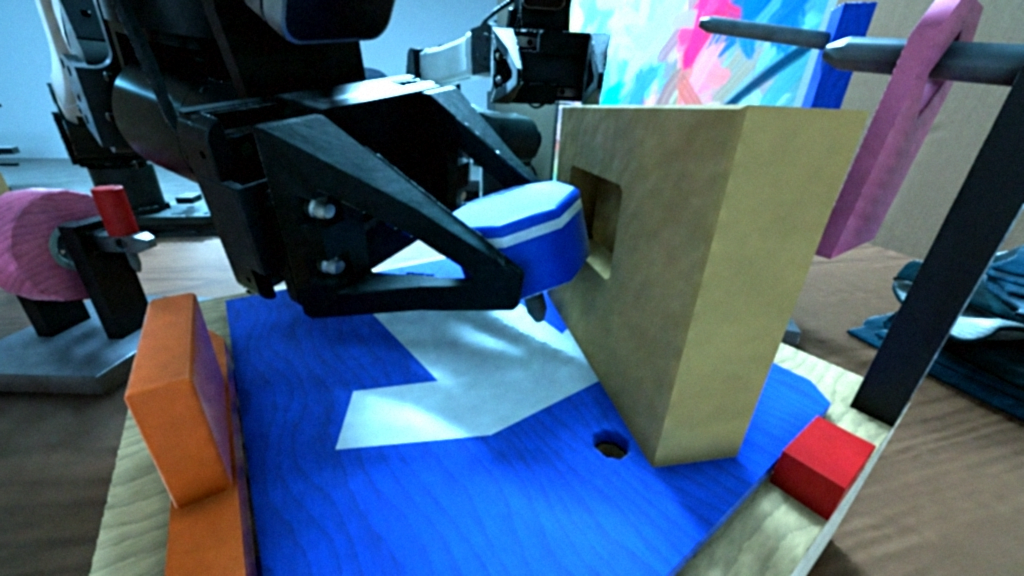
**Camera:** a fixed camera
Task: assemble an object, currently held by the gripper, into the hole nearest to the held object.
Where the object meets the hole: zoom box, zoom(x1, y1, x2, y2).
zoom(450, 110, 670, 330)
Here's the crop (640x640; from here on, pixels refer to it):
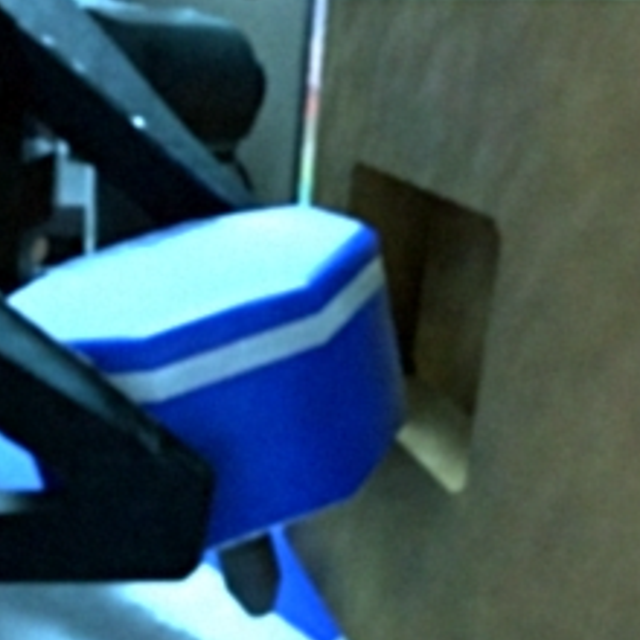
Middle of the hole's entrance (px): (400, 311)
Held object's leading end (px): (361, 314)
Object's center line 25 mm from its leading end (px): (173, 379)
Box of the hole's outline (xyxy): [331, 157, 504, 501]
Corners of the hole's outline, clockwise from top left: (352, 157), (504, 222), (461, 501), (331, 370)
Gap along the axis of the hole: 5.1 mm
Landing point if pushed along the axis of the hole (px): (400, 313)

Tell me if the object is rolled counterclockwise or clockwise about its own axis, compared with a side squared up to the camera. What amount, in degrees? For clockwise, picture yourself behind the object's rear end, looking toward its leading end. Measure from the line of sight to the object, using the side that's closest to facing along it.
Clockwise, 19°

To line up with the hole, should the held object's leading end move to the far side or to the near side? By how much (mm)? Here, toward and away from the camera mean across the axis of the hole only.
Near side, 0.1 mm

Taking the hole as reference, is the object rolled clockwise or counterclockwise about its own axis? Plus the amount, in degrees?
Counterclockwise, 2°

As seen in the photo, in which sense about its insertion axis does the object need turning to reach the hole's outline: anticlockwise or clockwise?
clockwise

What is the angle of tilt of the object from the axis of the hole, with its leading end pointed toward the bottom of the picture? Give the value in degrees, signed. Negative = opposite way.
-18

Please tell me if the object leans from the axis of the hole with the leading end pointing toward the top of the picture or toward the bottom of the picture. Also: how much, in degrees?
Up, 18°
